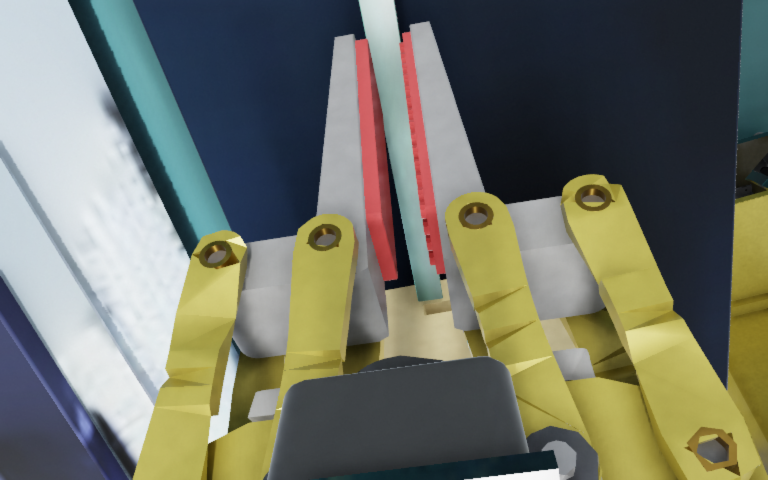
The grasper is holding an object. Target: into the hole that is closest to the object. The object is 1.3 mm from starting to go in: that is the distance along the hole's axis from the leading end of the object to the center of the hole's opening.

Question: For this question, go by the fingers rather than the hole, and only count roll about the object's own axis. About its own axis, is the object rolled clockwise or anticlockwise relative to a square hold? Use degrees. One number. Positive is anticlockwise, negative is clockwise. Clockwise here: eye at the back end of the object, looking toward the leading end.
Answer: -0.4

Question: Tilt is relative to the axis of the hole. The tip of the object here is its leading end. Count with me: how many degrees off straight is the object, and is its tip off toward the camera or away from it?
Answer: 11.3 degrees, toward the camera.

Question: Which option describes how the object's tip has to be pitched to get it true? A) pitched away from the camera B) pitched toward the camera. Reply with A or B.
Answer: A

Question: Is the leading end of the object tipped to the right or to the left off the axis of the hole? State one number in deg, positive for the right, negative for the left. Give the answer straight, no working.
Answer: -5.6

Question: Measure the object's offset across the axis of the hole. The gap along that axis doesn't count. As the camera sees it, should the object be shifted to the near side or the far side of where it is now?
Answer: the near side
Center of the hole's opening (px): (439,307)
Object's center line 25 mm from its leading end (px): (419,238)
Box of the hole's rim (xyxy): [423, 299, 456, 315]
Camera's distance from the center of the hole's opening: 22.3 cm
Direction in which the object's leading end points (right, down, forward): [0.17, 0.76, 0.63]
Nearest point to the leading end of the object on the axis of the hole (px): (439,305)
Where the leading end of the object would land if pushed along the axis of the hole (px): (431,300)
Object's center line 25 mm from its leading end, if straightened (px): (415,252)
